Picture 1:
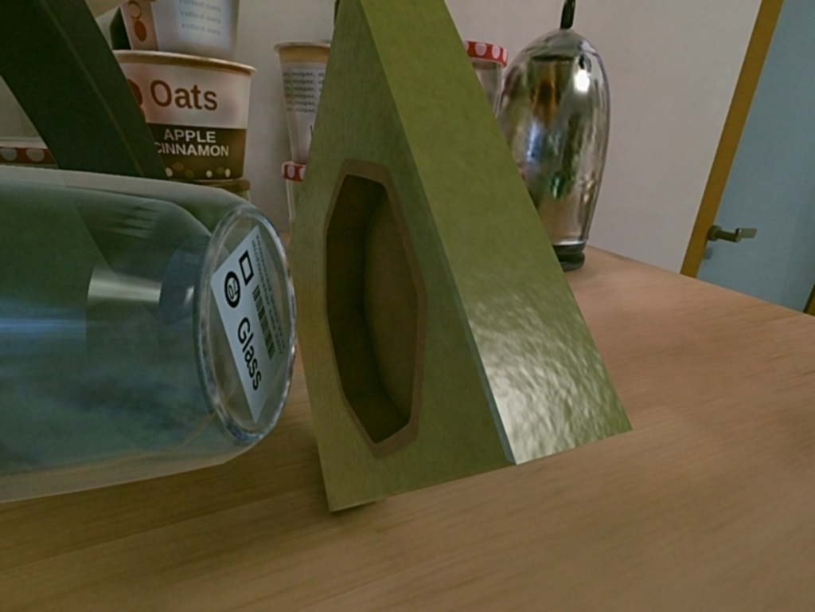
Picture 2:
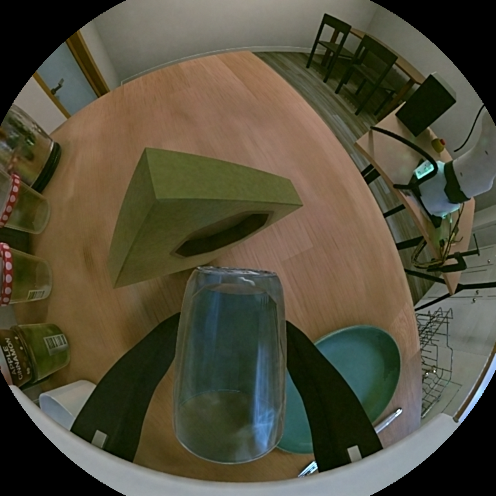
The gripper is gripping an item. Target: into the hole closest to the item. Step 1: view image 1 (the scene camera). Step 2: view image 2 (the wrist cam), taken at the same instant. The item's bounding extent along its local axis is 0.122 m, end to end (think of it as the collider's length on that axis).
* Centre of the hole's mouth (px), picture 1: [359, 308]
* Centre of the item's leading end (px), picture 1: [263, 320]
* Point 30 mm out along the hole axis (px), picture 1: [214, 323]
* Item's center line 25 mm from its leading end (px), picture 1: [145, 325]
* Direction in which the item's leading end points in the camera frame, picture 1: [1.00, -0.04, -0.05]
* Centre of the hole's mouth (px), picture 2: [223, 237]
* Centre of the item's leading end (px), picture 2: [236, 269]
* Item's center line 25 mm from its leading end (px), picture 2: [233, 311]
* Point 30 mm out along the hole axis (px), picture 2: [243, 284]
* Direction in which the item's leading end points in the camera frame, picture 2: [0.07, -1.00, 0.05]
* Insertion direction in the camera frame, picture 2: [-0.39, -0.91, 0.13]
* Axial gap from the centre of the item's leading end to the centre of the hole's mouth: 20.6 mm
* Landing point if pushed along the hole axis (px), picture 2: [222, 237]
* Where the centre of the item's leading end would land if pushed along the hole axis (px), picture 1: [359, 310]

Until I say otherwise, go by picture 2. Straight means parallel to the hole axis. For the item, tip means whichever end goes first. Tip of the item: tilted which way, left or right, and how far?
26.3° to the right

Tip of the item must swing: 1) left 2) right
1

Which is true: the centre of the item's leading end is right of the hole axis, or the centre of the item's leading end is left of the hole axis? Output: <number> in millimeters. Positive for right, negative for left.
-0.4

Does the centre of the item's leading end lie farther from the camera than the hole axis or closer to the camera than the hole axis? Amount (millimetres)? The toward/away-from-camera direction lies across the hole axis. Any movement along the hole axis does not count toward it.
0.6 mm farther

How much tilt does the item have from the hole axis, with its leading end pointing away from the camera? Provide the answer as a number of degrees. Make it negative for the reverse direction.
-7.2
